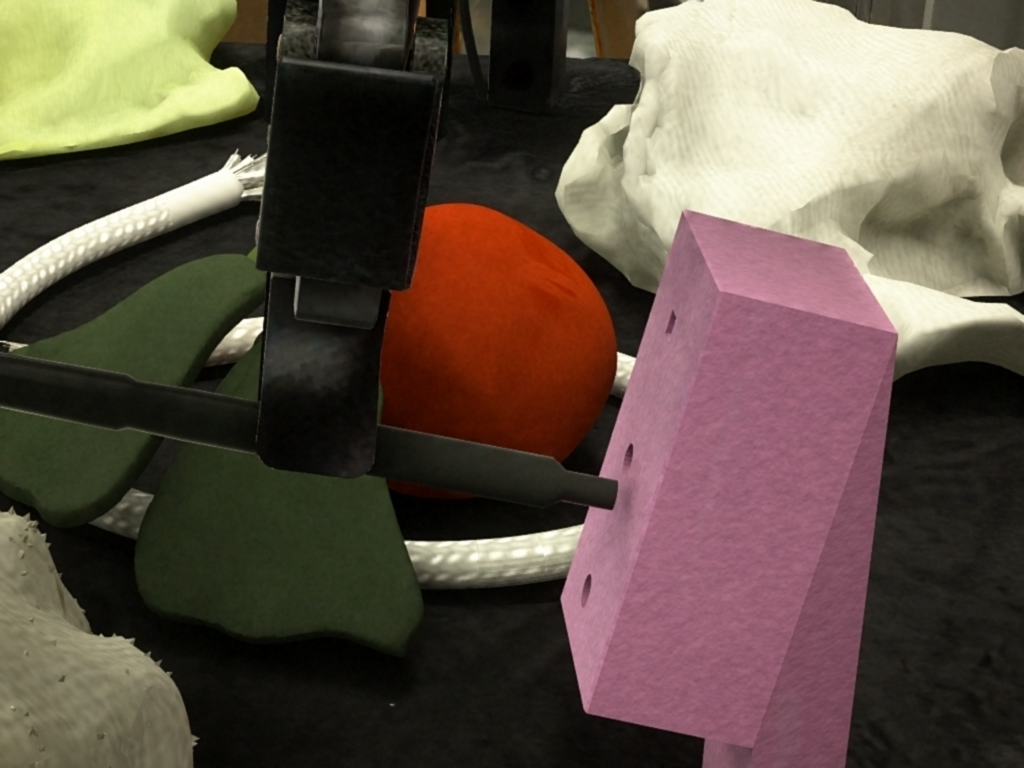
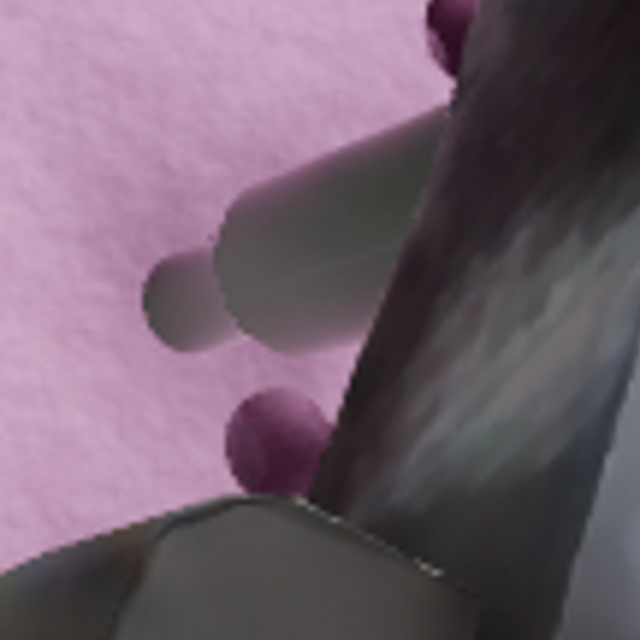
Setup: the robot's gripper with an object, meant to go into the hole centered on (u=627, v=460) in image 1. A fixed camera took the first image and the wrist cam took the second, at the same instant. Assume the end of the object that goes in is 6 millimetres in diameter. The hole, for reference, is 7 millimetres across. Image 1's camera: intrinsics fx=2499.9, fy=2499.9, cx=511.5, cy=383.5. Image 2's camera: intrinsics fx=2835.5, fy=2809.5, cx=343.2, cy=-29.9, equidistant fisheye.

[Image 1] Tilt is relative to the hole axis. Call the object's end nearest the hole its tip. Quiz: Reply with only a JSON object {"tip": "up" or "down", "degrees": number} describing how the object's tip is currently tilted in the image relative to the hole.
{"tip": "up", "degrees": 2}

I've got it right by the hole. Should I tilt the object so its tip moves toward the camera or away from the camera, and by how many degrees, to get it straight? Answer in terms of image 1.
Tip away from the camera, 4°

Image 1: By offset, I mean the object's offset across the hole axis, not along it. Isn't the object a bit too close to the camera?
Yes

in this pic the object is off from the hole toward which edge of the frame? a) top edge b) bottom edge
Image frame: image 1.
b
